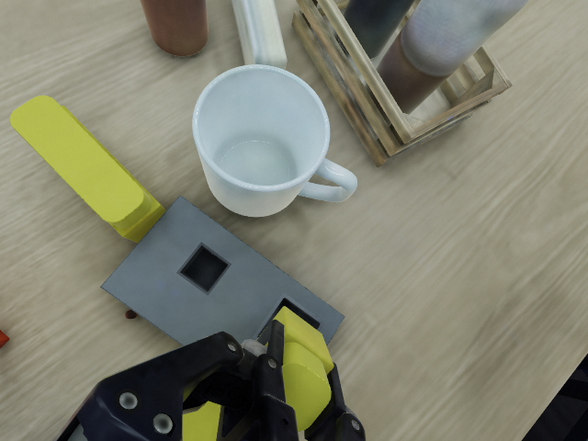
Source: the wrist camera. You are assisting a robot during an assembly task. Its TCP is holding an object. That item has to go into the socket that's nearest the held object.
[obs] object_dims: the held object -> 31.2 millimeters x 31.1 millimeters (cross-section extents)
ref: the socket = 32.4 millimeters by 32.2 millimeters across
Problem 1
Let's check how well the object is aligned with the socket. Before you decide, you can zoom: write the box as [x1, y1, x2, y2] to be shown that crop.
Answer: [210, 300, 350, 440]
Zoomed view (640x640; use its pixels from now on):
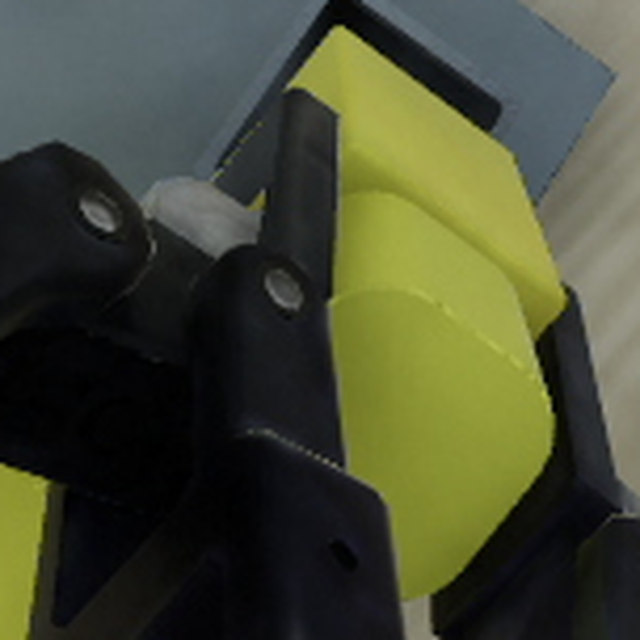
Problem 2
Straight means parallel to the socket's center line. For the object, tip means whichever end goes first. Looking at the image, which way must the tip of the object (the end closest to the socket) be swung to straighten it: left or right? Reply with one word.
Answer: left
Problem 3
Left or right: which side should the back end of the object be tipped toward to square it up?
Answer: Right
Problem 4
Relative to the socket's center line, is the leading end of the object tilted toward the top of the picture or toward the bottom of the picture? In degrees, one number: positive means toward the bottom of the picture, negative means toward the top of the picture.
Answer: -15
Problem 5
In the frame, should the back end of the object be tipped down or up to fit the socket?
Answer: up
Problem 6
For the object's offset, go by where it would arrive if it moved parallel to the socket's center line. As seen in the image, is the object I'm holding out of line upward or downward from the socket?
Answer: downward
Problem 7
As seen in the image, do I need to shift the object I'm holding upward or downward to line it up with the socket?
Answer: upward
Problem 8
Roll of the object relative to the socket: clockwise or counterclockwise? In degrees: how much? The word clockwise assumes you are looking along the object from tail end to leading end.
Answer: 1 degree clockwise
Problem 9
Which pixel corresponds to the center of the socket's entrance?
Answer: (362, 137)
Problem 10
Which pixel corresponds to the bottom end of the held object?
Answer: (355, 179)
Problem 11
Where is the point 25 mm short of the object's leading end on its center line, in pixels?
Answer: (368, 271)
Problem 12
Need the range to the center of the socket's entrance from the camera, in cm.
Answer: 23.6 cm
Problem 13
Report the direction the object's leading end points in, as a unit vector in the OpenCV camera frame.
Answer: [-0.08, -0.07, 0.99]
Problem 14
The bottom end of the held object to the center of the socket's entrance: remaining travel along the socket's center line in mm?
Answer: Unclear from nearly end-on: roughly 3 to 28 mm. A look from the side would settle it.
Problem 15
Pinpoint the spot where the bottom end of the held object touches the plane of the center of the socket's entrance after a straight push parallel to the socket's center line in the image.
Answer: (330, 153)
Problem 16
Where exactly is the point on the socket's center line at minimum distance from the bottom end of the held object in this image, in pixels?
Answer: (391, 161)
